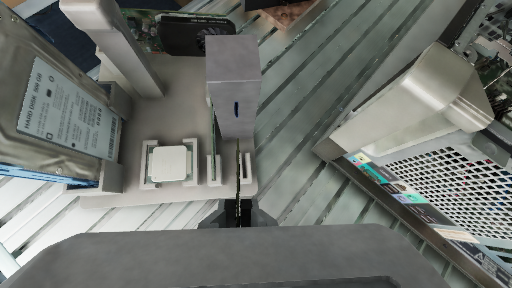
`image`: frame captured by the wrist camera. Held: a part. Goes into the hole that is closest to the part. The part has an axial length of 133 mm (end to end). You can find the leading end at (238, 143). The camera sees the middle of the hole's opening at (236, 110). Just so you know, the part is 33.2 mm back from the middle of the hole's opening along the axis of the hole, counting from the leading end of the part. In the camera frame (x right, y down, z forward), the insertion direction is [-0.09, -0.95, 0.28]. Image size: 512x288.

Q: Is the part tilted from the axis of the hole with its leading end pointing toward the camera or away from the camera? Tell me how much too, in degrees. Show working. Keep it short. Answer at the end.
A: If it were straight, the part would be seen about 73° from end-on
It's seen about 74° from end-on
Its tail end leans 74 - 73 = 1° away from the camera, so its leading end points toward the camera
So: Toward, 1°
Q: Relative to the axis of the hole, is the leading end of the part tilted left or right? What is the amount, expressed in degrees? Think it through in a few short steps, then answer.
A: Leading end at (238, 143)
50 mm back along its center line: (238, 202)
If it were straight, that would be at (242, 202)
The difference has a component of 4.3 px left
At about 1.23 px/mm, that's 4.3 / 1.23 = 3.5 mm
Its tail end leans asin(3.5 / 50) = 4° that way, so its leading end points right
So: Right, 4°
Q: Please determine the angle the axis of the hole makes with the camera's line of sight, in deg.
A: 64°
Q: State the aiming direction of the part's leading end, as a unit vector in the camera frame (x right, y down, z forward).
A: [-0.02, -0.96, 0.28]
